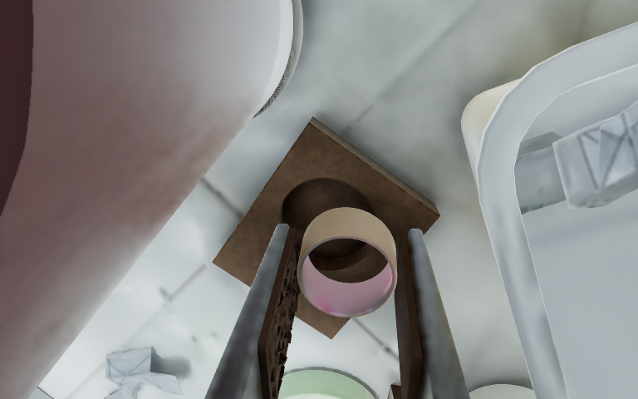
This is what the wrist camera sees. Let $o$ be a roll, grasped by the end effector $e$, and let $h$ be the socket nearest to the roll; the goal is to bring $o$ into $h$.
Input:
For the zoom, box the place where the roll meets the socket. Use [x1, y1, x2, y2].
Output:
[220, 120, 450, 350]
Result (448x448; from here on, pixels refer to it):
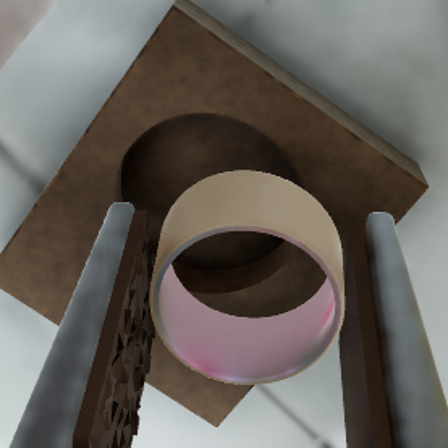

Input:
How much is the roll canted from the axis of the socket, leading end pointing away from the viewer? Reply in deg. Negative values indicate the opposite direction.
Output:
-7

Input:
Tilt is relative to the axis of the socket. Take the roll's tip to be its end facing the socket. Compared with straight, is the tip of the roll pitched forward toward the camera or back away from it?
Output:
The tip is pitched forward toward the camera.

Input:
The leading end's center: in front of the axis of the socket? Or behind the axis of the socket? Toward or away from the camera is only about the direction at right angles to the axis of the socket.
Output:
behind

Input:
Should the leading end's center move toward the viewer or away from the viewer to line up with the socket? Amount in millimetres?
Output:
1.4 mm toward
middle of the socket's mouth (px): [208, 206]
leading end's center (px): [250, 250]
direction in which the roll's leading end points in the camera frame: [0.09, -0.44, 0.89]
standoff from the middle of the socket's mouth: 14.1 mm
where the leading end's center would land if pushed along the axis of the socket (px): [252, 218]
